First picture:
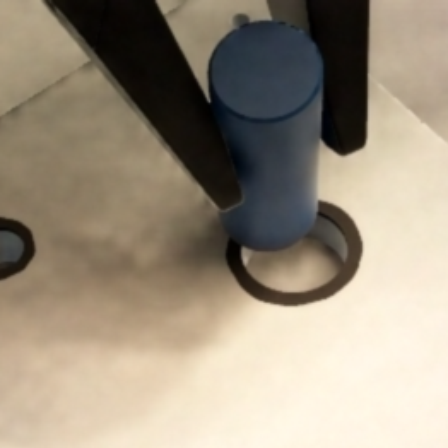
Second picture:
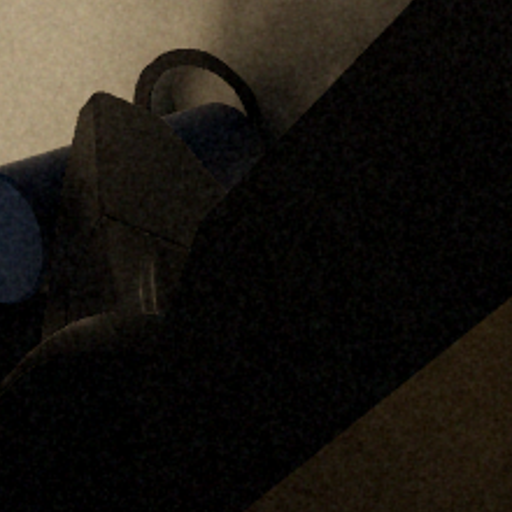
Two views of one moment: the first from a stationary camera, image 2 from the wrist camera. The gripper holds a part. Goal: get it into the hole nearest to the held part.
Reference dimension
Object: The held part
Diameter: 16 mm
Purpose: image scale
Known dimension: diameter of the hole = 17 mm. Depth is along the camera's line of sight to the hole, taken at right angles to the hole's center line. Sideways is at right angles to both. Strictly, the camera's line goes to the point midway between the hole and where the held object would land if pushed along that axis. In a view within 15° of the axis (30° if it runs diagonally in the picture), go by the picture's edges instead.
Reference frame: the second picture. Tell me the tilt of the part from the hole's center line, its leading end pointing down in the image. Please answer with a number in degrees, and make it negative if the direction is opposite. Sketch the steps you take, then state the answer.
Leading end at x=221, y=155
30 mm back along its center line: x=95, y=201
If it were straight, that would be at x=120, y=254
The difference has a component of 55.5 px up in the image
At about 7.75 px/mm, that's 55.5 / 7.75 = 7.2 mm
Its rear end leans asin(7.2 / 30) = 14° that way, so its leading end points down in the image
Final answer: +14
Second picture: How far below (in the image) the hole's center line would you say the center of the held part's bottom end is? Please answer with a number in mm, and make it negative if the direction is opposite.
+6.6
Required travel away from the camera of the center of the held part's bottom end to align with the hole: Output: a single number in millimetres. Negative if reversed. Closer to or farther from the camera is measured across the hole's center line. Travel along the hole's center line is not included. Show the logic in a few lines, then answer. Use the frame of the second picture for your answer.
The second picture: leading end at x=221, y=155, hole at x=196, y=118
The first picture: leading end at x=267, y=207, hole at x=294, y=249
Let g be the gap along the axis, d the offset away from the second picture's camera, and s the offset downward in the second picture
s ≈ 6.6 mm
In the second picture it looks 0.9 mm out along the axis: 0.6 g + 0.8 d - 0.02 s = 0.9
In the first picture it looks -4.1 mm across the axis (right is positive): 0.94 d - 0.34 s = -4.1
Solving: g = 4.4 mm, d = -2.0 mm
Final answer: +2.0
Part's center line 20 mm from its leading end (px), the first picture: x=266, y=156
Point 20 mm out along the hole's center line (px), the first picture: x=292, y=172
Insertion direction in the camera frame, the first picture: [0.17, 0.53, 0.83]
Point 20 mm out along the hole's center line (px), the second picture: x=132, y=176
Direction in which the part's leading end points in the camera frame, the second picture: [0.59, -0.17, 0.79]
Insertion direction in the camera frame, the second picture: [0.48, -0.40, 0.78]
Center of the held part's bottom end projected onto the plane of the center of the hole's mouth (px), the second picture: x=234, y=143
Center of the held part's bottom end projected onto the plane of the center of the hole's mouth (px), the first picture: x=268, y=223
